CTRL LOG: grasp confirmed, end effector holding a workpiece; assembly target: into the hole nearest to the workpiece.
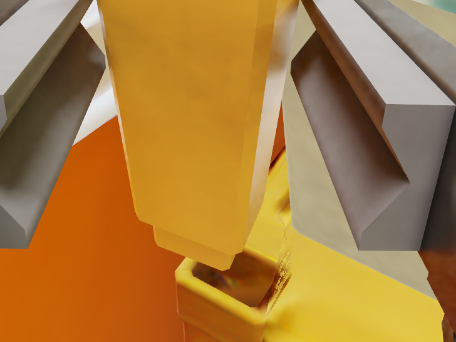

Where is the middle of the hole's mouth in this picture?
(233, 273)
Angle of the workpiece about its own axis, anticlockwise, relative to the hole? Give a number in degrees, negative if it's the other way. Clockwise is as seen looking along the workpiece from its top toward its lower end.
9.3
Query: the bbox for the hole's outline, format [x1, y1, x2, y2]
[187, 239, 279, 310]
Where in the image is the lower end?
(199, 237)
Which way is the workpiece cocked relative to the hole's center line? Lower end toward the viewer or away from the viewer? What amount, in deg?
8.0 deg away
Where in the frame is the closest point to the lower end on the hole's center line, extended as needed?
(236, 237)
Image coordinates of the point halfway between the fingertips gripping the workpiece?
(199, 23)
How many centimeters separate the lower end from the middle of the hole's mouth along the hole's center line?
2.19 cm
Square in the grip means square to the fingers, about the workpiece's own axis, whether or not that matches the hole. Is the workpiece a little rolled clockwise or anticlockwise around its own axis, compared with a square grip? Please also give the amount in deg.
22.8 deg clockwise
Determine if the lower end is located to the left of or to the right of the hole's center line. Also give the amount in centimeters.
1.20 cm left
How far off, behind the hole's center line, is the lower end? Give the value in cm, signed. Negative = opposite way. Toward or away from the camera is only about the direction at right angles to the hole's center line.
-0.06
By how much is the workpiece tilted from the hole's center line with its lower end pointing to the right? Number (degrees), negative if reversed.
-0.6
